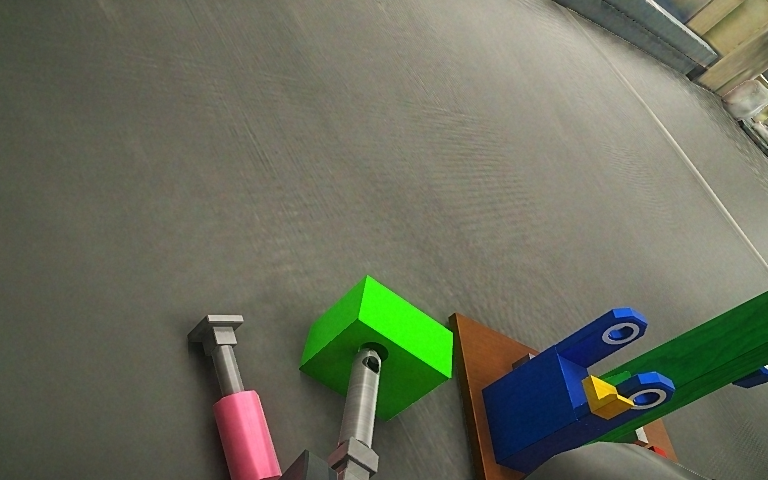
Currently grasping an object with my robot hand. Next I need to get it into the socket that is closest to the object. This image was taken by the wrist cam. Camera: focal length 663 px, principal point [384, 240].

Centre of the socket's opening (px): [373, 352]
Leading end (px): [367, 355]
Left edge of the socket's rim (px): [358, 350]
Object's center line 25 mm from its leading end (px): [360, 403]
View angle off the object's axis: 39°
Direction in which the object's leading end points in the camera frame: [0.07, -0.48, 0.88]
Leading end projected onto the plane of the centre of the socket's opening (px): [368, 351]
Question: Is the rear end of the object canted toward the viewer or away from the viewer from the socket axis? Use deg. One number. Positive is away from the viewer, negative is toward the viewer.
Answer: -9
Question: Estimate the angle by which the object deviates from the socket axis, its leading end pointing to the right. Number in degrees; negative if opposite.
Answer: -1
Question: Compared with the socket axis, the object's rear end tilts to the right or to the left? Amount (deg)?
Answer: 1° right
